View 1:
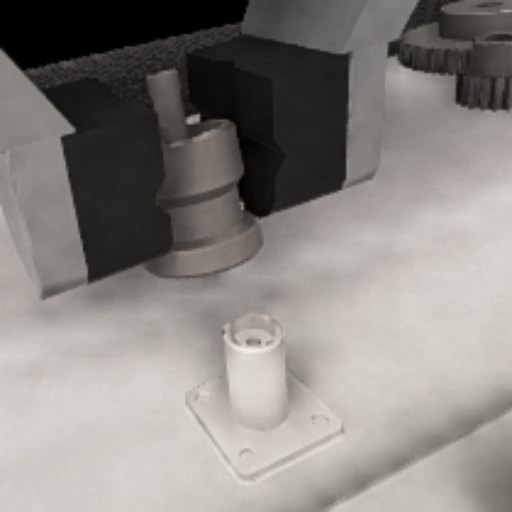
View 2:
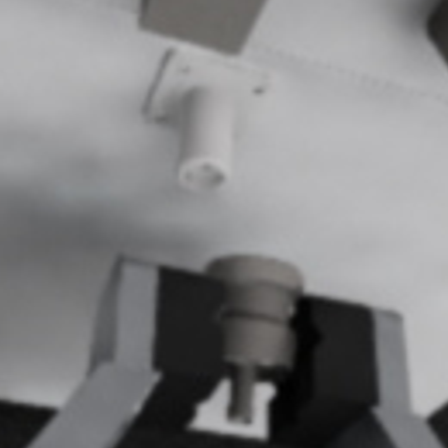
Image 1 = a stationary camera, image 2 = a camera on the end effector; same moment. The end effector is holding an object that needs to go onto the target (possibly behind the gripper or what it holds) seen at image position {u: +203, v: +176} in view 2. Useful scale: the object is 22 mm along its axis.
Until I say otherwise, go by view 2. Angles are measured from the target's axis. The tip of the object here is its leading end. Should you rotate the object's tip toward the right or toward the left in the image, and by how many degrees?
Toward the left, 4°
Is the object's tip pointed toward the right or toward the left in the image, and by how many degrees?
Toward the right, 4°
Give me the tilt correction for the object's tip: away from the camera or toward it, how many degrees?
Away from the camera, 12°
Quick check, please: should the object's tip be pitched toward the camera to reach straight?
No
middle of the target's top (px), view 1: (252, 330)
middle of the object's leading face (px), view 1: (201, 254)
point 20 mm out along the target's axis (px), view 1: (241, 205)
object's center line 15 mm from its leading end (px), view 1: (174, 134)
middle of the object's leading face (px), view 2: (254, 272)
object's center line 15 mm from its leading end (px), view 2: (244, 372)
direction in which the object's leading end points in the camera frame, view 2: [0.09, -0.94, 0.33]
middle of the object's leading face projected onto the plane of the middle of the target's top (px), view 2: (256, 177)
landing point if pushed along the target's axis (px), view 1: (215, 362)
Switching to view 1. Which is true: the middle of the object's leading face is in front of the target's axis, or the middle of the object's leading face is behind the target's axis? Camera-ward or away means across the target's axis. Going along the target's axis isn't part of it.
in front
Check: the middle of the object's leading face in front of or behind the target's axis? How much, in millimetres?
6.1 mm in front
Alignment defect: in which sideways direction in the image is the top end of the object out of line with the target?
Left
